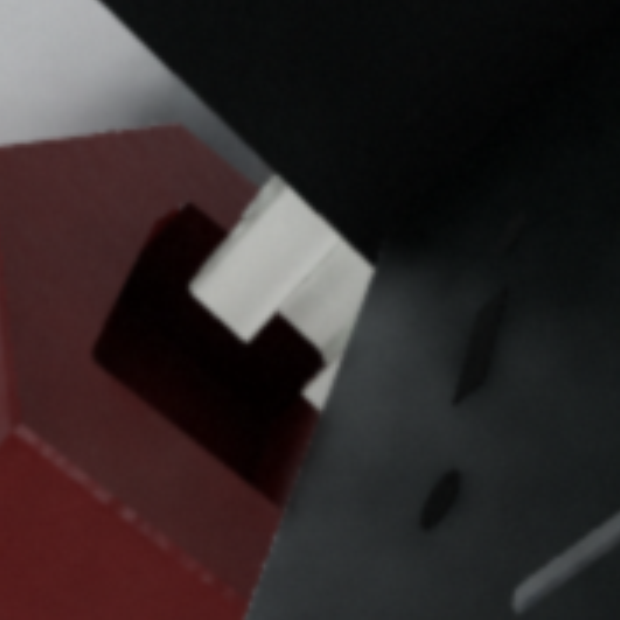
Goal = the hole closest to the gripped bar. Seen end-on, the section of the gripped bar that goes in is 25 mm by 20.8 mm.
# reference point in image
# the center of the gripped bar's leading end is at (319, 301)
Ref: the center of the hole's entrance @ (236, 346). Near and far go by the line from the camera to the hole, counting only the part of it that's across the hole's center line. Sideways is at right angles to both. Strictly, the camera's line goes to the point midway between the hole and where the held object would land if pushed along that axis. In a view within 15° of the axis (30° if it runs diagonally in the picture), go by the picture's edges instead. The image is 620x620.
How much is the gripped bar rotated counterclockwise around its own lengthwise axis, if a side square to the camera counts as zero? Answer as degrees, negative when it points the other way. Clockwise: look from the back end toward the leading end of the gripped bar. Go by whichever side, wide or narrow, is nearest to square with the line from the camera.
7
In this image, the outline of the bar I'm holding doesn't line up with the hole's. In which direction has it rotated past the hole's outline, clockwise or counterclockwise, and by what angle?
Clockwise, 8°.
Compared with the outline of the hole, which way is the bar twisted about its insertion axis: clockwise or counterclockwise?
It's twisted clockwise.
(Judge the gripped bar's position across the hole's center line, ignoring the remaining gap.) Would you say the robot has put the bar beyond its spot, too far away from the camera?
Yes
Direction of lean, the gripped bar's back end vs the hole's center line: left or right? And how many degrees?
left, 1°
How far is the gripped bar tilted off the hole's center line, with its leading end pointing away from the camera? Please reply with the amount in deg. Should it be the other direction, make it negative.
5
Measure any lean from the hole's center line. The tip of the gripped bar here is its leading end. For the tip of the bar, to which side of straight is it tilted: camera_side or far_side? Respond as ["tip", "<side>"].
["tip", "far_side"]
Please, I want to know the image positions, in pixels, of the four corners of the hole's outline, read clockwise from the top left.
(172, 186), (357, 337), (314, 536), (88, 357)
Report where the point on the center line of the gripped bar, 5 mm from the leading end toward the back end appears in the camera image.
(352, 266)
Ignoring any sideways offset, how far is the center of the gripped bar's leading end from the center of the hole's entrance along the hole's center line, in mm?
7.9 mm
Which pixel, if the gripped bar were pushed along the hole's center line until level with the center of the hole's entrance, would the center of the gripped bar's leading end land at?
(265, 356)
